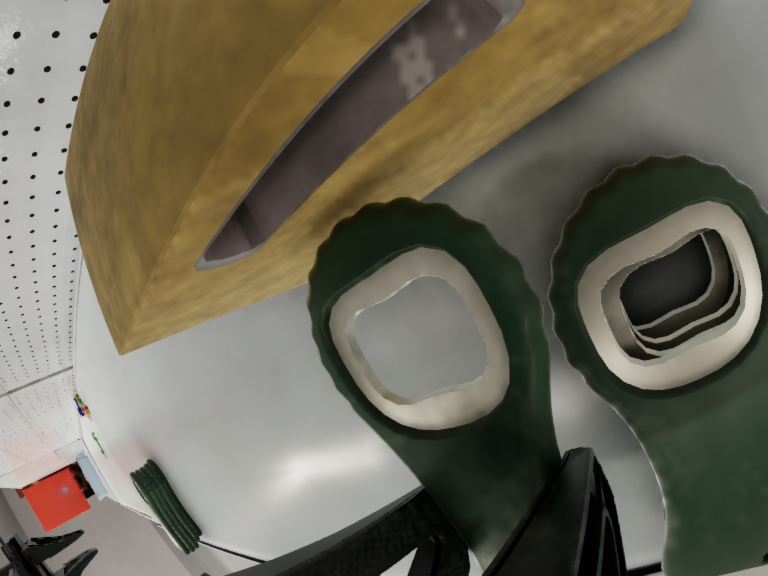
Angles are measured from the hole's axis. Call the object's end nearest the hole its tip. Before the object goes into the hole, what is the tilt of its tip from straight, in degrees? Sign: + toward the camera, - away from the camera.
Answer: -2°
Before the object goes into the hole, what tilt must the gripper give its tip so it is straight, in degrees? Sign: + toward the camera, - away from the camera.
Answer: +2°
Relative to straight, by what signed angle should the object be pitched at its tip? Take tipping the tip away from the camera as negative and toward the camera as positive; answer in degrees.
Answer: +2°
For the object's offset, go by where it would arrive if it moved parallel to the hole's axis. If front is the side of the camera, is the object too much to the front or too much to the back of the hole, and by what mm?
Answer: Too much to the back, 21.9 mm.
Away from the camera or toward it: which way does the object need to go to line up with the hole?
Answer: toward
